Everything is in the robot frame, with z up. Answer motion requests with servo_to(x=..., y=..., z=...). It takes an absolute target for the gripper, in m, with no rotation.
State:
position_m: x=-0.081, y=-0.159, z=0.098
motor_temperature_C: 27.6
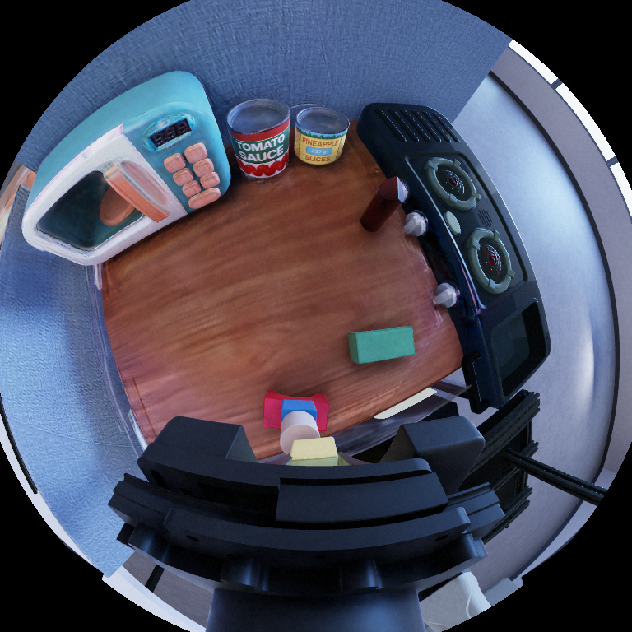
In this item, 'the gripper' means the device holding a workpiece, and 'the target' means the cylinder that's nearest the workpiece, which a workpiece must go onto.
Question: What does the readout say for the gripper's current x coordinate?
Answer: -0.081
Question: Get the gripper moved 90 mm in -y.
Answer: servo_to(x=-0.081, y=-0.249, z=0.098)
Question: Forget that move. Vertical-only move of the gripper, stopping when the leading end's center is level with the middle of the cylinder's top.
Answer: servo_to(x=-0.081, y=-0.159, z=0.095)
